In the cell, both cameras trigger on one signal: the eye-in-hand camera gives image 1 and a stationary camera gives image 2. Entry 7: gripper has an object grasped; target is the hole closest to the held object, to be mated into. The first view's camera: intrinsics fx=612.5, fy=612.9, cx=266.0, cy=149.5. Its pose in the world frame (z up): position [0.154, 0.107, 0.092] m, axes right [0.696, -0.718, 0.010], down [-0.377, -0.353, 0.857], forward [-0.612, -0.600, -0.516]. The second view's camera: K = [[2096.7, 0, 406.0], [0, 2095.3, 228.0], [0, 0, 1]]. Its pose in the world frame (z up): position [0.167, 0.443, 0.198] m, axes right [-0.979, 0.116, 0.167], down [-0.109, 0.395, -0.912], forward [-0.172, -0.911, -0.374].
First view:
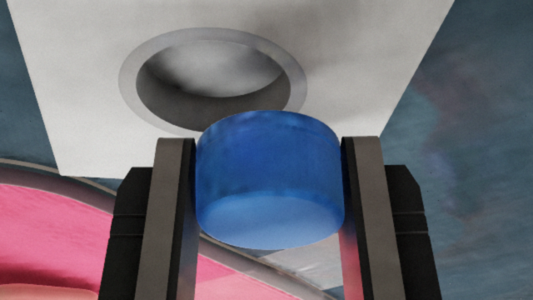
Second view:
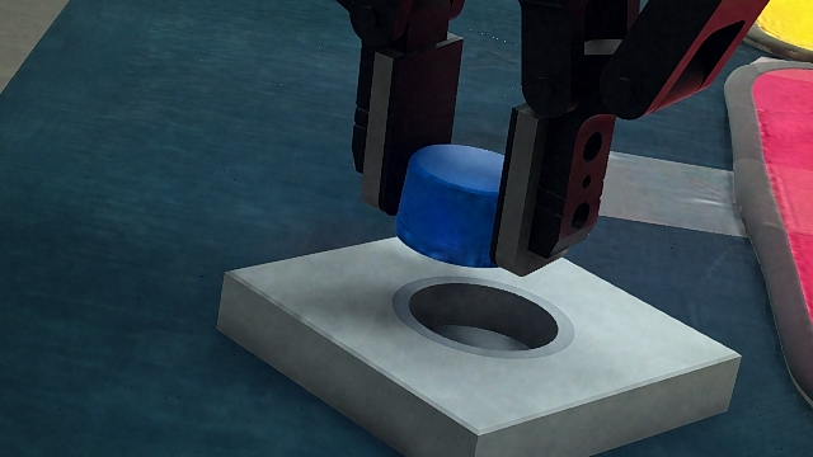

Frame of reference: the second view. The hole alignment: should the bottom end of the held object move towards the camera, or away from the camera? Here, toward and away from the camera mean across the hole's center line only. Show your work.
The second view: leading end at (461, 241), hole at (483, 315)
The first view: leading end at (268, 148), hole at (214, 91)
Let g be the gap along the axis, d the offset away from the second view's camera, and s the offset to the right in the second view
s ≈ -7.8 mm
In the second view it looks 14.9 mm out along the axis: 0.91 g + 0.41 d = 14.9
In the first view it looks 11.7 mm across the axis (right is positive): 0.62 d - 0.78 s = 11.7
Solving: g = 12.3 mm, d = 9.1 mm
Final answer: Towards
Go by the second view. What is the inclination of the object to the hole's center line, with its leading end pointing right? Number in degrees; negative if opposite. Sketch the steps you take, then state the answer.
Leading end at (461, 241)
10 mm back along its center line: (470, 199)
If it were straight, that would be at (469, 199)
The difference has a component of 0.4 px right
At about 4.64 px/mm, that's 0.4 / 4.64 = 0.1 mm
Its back end leans asin(0.1 / 10) = 1° that way, so its leading end points left
Final answer: -1
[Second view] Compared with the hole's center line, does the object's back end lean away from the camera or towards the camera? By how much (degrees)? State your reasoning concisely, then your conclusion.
If it were straight, the object would be seen about 68° from end-on
It's seen about 68° from end-on
Its back end leans 68 - 68 = 0°
Final answer: 0°
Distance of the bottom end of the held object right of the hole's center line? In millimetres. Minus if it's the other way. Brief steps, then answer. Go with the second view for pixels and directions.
Leading end at (461, 241), hole at (483, 315)
Gap along the axis ≈ 12.4 mm
Pushed straight in, it lands at (451, 292)
Its miss has a component of 36.0 px left
Scale that way ≈ 4.6 px/mm
Offset = 36.0 / 4.6 = 7.8 mm
Final answer: -7.8
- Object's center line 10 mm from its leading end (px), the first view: (268, 191)
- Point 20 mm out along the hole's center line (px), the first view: (210, 173)
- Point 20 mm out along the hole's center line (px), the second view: (500, 231)
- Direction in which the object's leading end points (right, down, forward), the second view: [-0.18, 0.91, 0.37]
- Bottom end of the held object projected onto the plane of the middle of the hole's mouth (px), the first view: (267, 99)
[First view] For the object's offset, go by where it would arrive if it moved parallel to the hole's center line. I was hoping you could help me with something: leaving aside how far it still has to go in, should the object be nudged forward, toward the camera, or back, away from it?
forward
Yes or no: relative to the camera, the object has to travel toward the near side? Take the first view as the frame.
Yes
